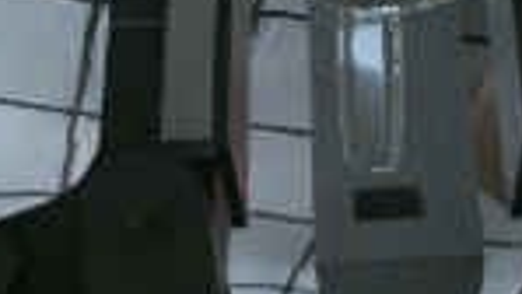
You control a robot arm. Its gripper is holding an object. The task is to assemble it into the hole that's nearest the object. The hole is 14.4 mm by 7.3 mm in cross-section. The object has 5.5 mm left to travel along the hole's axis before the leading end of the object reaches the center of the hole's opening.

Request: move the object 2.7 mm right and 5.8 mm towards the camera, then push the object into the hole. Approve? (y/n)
No. Tilt the object's tail end 15° away from the camera, pivoting on its leading end. Turn it 9° counterclockwise, as seen from its tail end. Then make that move, and guide it straight in.
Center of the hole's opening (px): (387,203)
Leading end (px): (372,163)
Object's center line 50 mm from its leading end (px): (371,79)
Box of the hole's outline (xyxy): [350, 186, 424, 220]
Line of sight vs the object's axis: 16°
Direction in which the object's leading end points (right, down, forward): [0.04, 0.32, 0.95]
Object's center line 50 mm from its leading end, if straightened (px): (368,6)
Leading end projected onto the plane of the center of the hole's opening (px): (373,177)
